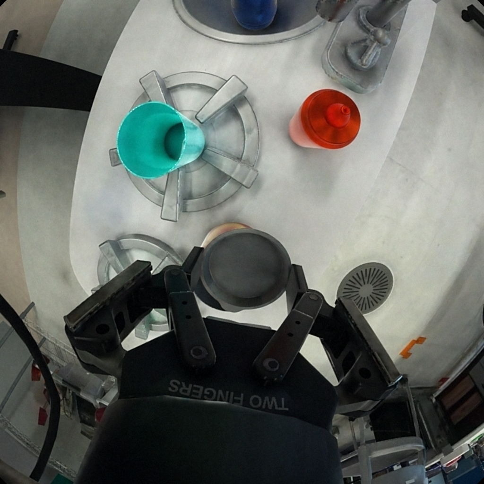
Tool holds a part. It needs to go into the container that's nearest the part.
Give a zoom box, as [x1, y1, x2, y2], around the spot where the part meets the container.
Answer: [140, 170, 340, 370]
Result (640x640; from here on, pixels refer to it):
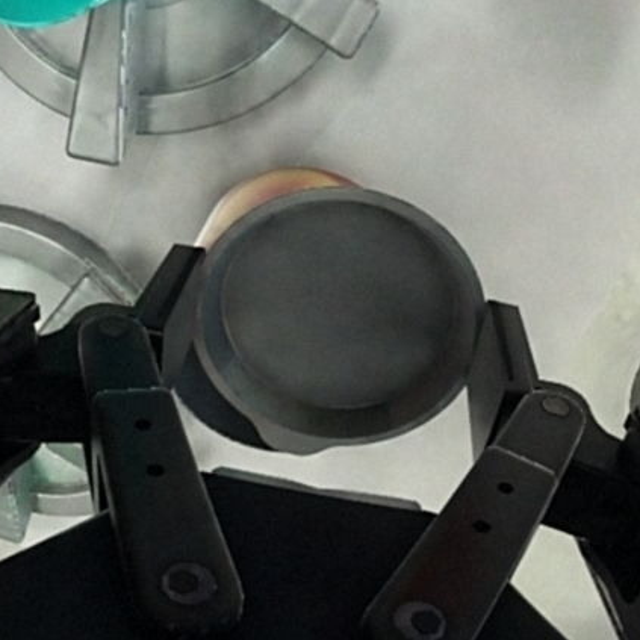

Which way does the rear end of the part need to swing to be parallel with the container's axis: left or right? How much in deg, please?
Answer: left, 1°

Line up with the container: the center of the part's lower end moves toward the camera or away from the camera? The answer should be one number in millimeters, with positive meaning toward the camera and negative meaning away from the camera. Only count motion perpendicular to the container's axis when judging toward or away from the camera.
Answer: -19.5

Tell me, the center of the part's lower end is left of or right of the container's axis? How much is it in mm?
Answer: right, 12.3 mm

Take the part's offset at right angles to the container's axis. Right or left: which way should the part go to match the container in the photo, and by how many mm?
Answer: Left, 12.3 mm
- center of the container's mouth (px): (277, 356)
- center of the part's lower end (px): (338, 310)
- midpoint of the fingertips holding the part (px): (342, 296)
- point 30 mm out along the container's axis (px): (259, 429)
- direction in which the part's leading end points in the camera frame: [0.06, -0.38, 0.92]
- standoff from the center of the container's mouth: 5.7 mm
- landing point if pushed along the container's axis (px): (340, 298)
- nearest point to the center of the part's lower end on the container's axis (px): (274, 368)
